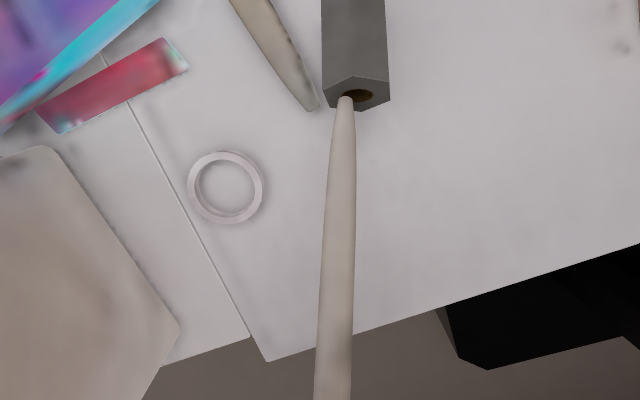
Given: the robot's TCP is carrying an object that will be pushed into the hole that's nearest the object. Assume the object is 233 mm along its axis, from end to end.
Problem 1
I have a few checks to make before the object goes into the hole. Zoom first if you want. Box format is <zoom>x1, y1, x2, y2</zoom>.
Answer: <zoom>290, 50, 430, 190</zoom>
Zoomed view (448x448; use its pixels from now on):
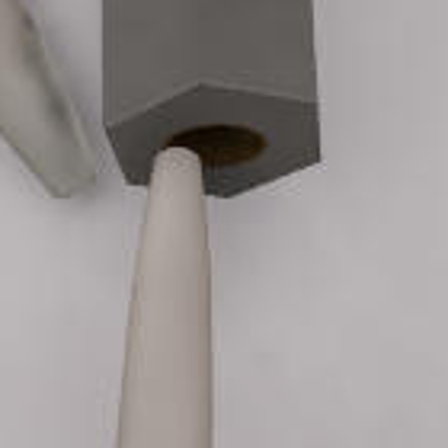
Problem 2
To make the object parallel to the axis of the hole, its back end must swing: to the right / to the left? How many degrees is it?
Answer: right, 3°
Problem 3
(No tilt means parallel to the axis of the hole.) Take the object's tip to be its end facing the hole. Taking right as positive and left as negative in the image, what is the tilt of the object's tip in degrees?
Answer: 3°
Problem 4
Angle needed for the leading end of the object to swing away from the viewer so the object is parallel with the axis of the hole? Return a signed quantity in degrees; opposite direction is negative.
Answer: -6
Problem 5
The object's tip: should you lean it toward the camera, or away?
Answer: toward
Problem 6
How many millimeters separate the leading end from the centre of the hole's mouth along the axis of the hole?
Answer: 1.2 mm
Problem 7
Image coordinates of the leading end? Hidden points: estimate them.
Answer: (177, 153)
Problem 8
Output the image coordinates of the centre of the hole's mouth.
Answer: (215, 146)
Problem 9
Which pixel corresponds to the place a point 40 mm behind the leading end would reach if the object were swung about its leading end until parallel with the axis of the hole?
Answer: (184, 385)
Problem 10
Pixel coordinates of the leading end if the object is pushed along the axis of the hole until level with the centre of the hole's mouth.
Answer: (177, 146)
